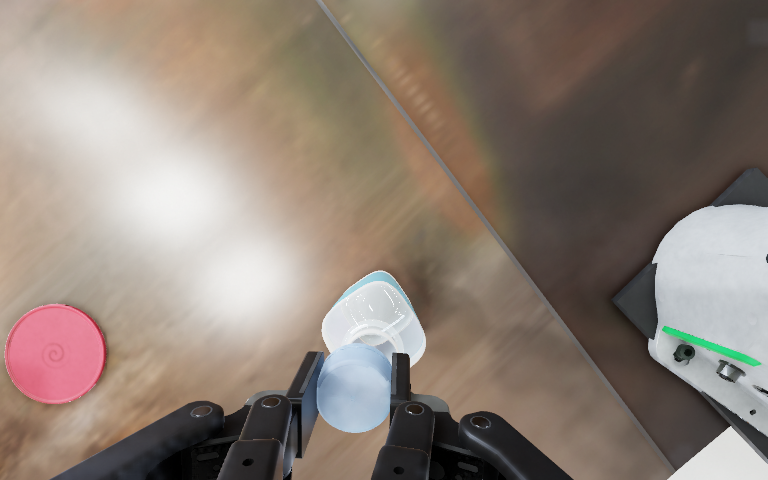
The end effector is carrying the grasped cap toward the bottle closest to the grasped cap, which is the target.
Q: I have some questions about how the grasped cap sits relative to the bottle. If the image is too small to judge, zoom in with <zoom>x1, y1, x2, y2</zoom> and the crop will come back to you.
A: <zoom>290, 310, 430, 450</zoom>
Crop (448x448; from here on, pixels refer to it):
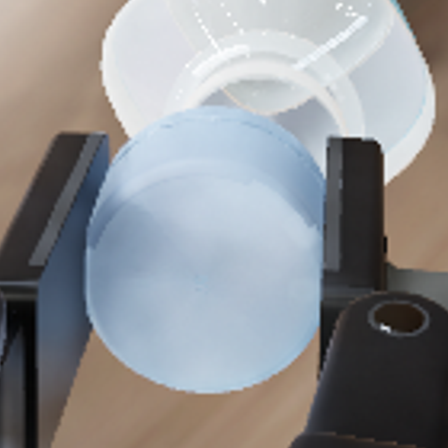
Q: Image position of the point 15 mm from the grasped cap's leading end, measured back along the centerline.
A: (204, 278)
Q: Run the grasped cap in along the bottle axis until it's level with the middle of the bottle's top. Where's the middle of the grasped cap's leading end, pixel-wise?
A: (223, 175)
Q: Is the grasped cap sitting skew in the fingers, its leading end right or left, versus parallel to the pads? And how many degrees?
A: Left, 1°
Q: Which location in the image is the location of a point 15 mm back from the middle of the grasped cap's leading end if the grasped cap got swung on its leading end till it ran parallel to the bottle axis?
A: (207, 260)
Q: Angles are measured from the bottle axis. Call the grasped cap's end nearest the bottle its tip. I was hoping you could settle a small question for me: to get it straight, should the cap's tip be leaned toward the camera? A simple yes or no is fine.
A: No
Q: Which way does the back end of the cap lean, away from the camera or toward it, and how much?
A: Away from the camera, 9 degrees.
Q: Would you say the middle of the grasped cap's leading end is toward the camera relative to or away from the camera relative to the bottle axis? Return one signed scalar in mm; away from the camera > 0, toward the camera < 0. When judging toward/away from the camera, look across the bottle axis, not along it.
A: 2
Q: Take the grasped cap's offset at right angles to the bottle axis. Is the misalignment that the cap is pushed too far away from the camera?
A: Yes
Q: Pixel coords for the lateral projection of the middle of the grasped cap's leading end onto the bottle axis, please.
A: (255, 204)
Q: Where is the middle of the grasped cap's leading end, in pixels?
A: (215, 215)
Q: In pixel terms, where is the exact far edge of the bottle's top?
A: (245, 256)
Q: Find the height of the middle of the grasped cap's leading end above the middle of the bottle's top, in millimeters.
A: 17 mm
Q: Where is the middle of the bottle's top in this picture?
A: (259, 164)
